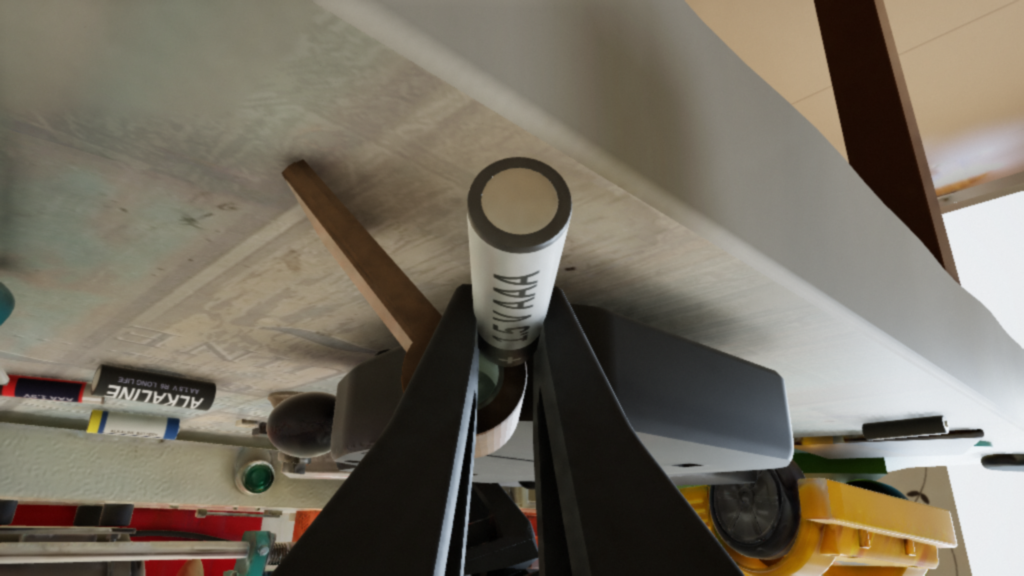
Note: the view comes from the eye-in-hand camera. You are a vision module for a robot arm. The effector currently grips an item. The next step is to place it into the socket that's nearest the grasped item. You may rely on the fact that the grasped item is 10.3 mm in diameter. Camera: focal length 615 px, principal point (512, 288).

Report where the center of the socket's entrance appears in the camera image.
(464, 372)

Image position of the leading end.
(507, 339)

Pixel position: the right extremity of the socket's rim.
(498, 373)

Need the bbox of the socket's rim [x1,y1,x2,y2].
[429, 340, 498, 407]

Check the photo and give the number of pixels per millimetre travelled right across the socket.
5.9

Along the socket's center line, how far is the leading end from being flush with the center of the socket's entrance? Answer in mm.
Unclear from nearly end-on: probably 0 to 12 mm. A look from the side would settle it.

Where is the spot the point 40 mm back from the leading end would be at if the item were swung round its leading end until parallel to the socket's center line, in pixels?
(515, 224)

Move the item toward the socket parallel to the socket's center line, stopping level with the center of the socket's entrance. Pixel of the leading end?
(506, 349)

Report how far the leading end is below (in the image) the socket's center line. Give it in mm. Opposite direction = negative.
-4.1

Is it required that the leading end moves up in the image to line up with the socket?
no

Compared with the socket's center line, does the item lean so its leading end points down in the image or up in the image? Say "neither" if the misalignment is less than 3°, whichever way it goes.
neither

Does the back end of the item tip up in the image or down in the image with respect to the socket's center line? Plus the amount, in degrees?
up, 1°

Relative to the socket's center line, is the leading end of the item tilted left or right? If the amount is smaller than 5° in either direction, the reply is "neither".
neither
